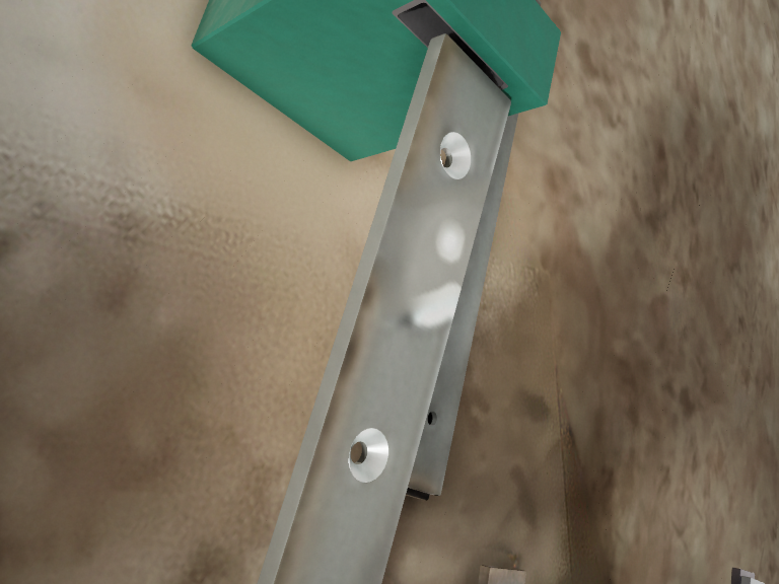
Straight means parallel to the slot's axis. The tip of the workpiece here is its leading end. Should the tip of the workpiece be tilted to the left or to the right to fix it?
The tip should be tilted to the left.
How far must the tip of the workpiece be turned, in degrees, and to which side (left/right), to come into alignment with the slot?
3 degrees, left
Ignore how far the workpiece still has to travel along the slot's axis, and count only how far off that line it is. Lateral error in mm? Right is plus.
5.1 mm
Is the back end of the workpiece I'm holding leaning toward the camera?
No.
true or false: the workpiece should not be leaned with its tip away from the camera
false
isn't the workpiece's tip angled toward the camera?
yes
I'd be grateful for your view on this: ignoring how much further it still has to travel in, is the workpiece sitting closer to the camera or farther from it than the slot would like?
farther
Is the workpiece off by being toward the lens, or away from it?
Away from the lens, 2.2 mm.
